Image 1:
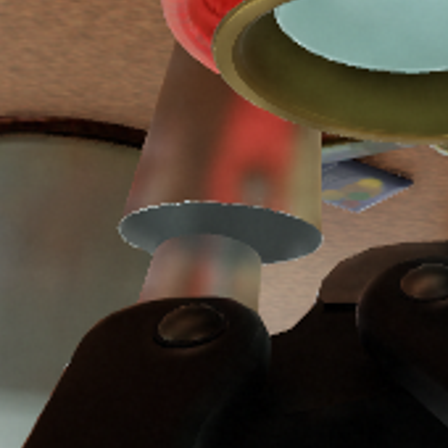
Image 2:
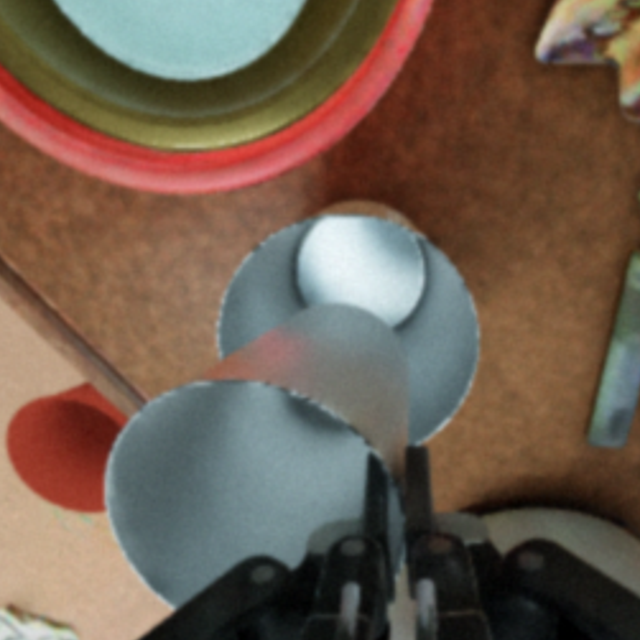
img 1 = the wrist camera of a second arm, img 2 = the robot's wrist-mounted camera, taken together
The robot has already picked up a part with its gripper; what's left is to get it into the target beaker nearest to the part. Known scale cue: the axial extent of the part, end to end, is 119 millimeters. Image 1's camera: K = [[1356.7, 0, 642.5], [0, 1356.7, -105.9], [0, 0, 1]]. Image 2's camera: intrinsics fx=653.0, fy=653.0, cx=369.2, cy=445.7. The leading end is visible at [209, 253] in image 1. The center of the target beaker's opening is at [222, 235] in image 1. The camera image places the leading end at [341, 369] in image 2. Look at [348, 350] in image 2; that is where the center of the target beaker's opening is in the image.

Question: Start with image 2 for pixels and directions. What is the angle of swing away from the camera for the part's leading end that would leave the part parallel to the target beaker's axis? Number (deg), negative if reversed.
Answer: -1
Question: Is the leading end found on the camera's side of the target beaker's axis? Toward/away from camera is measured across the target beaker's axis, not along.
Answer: no
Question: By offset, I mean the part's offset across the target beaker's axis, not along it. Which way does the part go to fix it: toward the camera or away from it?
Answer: Toward the camera, 5.1 mm.
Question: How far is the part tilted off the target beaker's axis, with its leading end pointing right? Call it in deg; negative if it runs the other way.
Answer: +8
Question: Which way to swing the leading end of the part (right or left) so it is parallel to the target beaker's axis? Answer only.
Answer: left
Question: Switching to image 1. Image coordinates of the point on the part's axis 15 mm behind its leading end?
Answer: [204, 279]
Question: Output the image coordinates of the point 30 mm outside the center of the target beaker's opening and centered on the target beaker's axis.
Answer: [214, 288]
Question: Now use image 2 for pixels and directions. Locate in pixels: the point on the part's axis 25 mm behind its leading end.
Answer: [328, 391]
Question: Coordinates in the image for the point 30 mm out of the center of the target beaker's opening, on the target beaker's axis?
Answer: [343, 377]
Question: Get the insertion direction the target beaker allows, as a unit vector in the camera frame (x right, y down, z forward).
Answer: [0.03, -0.49, 0.87]
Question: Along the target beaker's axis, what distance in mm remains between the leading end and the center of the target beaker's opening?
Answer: 10.3 mm
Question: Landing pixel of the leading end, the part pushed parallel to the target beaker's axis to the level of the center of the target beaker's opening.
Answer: [342, 360]
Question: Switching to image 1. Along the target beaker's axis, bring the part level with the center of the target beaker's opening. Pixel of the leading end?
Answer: [212, 235]
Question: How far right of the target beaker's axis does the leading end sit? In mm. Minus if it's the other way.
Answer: -5.2
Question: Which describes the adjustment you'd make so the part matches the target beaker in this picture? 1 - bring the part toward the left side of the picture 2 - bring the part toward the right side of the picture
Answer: 2
